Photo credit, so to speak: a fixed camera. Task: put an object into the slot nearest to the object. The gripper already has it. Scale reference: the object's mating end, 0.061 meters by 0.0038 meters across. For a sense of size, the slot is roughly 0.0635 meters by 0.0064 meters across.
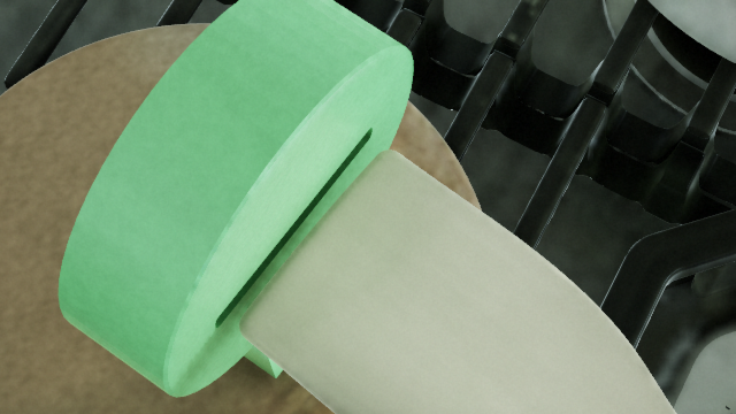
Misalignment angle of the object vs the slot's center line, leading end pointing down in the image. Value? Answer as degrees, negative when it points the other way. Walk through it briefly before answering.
Leading end at [308, 232]
50 mm back along its center line: [474, 360]
If it were straight, that would be at [480, 349]
The difference has a component of 12.7 px down in the image
At about 4.25 px/mm, that's 12.7 / 4.25 = 3.0 mm
Its tail end leans asin(3.0 / 50) = 3° that way, so its leading end points up in the image
Answer: -3

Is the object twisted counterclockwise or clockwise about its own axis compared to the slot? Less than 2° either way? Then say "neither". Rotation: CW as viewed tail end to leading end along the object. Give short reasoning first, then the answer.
Across its leading end, its midline runs from [236, 318] to [377, 150]
Matched to the slot, that would run from [236, 317] to [377, 152]
So it's rolled about 3° counterclockwise
Answer: Counterclockwise

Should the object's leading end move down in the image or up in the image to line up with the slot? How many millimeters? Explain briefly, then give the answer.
Leading end at [308, 232], slot at [296, 225]
Gap along the axis ≈ 3.5 mm
Pushed straight in, it lands at [296, 224]
Its miss has a component of 1.2 px up in the image
Scale that way ≈ 4.15 px/mm
Offset = 1.2 / 4.15 = 0.3 mm
Answer: 0.3 mm down

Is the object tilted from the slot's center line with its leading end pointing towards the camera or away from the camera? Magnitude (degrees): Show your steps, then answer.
If it were straight, the object would be seen about 77° from end-on
It's seen about 82° from end-on
Its tail end leans 82 - 77 = 5° away from the camera, so its leading end points towards the camera
Answer: 5° towards

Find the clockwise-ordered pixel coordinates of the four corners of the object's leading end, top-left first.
[378, 147], [377, 152], [236, 320], [236, 317]

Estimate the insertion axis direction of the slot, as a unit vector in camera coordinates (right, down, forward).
[-0.81, -0.54, 0.20]

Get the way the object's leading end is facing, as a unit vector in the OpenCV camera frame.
[-0.79, -0.60, 0.12]

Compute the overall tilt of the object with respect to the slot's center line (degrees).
6
